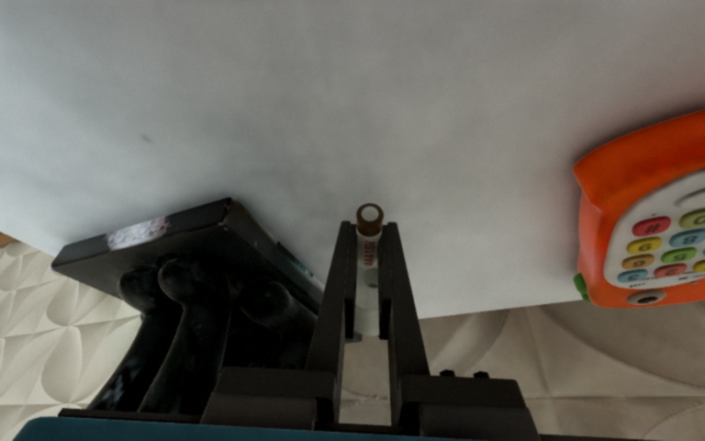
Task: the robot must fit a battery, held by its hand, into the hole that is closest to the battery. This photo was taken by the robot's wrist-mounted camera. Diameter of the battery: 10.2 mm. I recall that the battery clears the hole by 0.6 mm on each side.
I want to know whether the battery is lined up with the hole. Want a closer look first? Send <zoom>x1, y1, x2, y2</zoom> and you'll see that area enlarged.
<zoom>310, 180, 430, 300</zoom>
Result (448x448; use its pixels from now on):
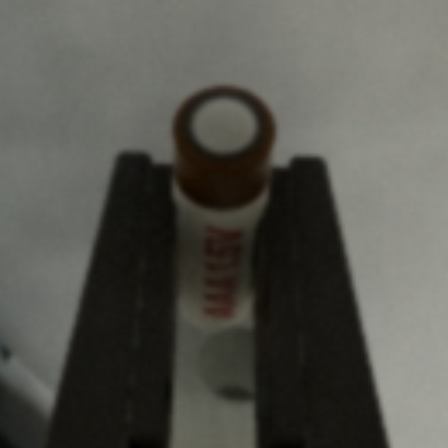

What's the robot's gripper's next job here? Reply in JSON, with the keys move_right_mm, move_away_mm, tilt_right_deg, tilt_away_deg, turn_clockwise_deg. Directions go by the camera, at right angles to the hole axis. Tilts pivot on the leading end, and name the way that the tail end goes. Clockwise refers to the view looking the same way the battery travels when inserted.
{"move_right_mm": 4.1, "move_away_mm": -3.4, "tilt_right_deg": 0, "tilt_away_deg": 9, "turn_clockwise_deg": 0}

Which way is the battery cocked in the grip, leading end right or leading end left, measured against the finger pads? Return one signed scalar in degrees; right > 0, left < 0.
0
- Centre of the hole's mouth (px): (239, 363)
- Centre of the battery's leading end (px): (214, 293)
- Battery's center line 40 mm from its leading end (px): (223, 141)
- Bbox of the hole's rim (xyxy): [197, 326, 281, 401]
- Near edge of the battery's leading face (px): (210, 330)
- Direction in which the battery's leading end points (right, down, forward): [0.02, 0.49, 0.87]
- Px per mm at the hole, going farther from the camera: 6.6
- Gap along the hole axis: 12 mm
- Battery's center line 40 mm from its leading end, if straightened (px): (231, 92)
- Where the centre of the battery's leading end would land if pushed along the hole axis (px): (210, 337)
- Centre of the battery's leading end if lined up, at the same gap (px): (244, 320)
